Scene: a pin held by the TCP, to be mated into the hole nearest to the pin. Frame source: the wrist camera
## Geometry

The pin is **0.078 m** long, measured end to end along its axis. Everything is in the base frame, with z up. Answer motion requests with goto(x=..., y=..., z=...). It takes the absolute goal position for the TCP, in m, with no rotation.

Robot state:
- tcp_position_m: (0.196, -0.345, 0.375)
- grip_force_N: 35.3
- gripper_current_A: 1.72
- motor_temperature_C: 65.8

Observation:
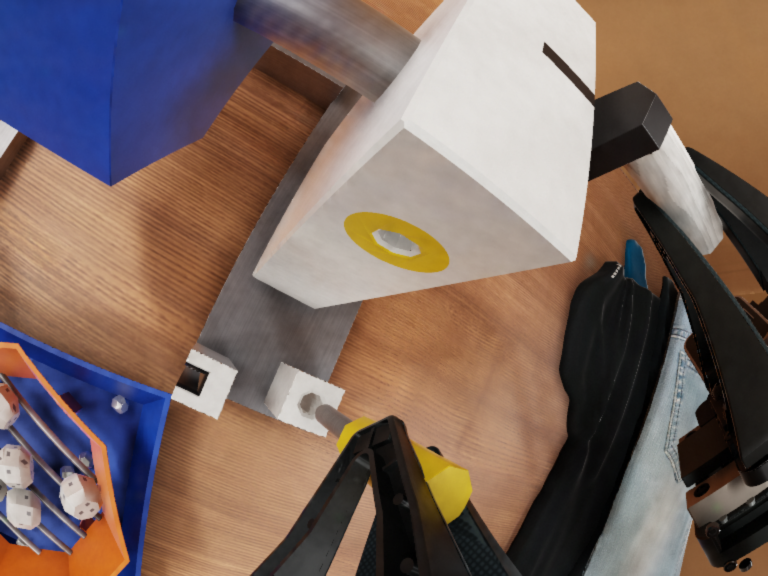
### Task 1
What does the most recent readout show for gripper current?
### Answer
1.72 A
